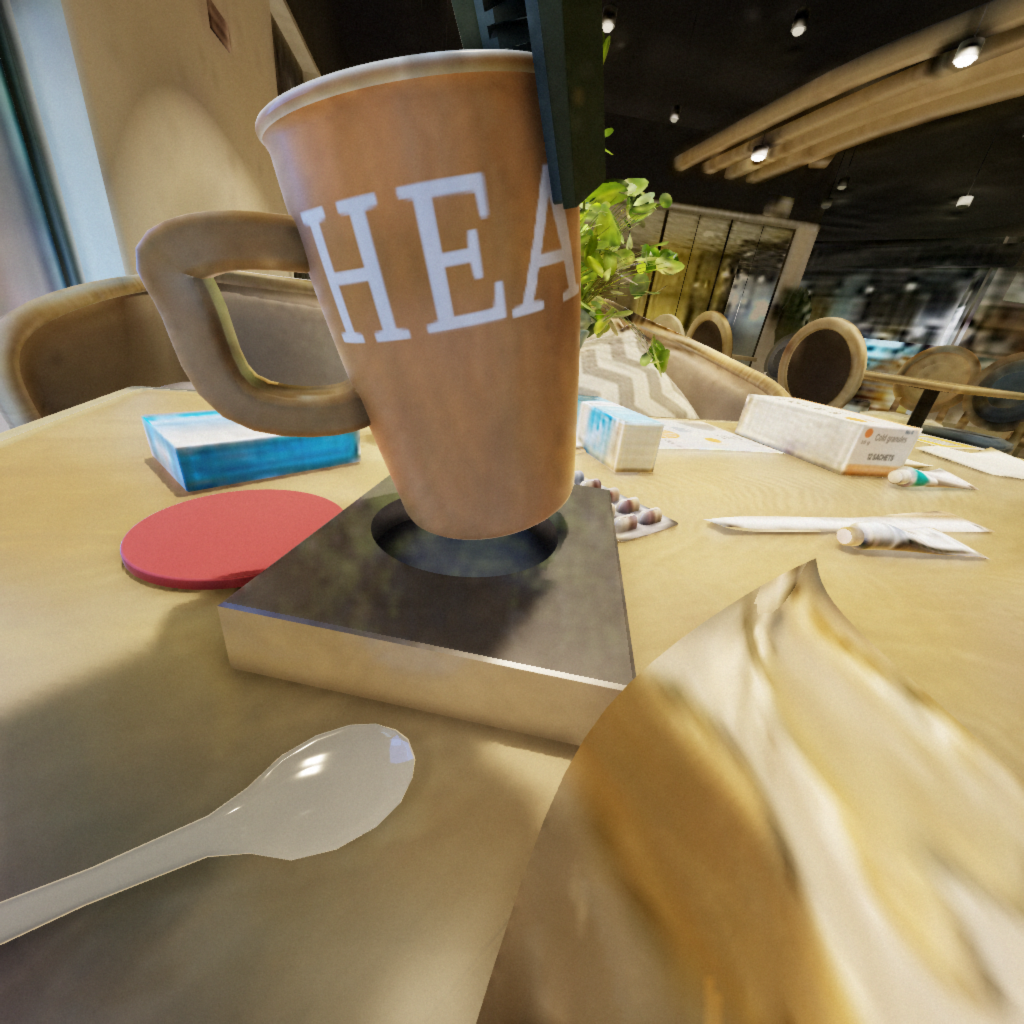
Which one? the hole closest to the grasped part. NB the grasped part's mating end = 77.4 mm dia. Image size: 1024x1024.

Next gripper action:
Swing the grasped part's rear end 14° to the right and 8° further from the camera, pivoting on its lower end. Shift the grasped part 8.6 mm to the left and 15.6 mm nearer to the camera. Then push it straight in.
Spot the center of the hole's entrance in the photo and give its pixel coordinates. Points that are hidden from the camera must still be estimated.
(467, 525)
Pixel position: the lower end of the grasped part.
(490, 491)
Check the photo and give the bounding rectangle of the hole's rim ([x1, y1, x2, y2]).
[370, 489, 557, 576]
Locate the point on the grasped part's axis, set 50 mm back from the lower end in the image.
(469, 381)
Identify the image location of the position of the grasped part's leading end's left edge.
(409, 500)
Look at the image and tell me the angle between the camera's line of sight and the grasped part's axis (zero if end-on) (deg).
60°
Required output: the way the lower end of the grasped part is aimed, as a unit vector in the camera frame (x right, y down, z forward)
[0.13, 0.83, 0.55]
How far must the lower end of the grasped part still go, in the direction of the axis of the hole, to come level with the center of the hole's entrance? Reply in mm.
10.2 mm
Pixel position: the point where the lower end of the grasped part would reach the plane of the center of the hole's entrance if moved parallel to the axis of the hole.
(488, 511)
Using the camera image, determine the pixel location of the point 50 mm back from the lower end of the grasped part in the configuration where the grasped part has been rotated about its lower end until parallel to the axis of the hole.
(501, 376)
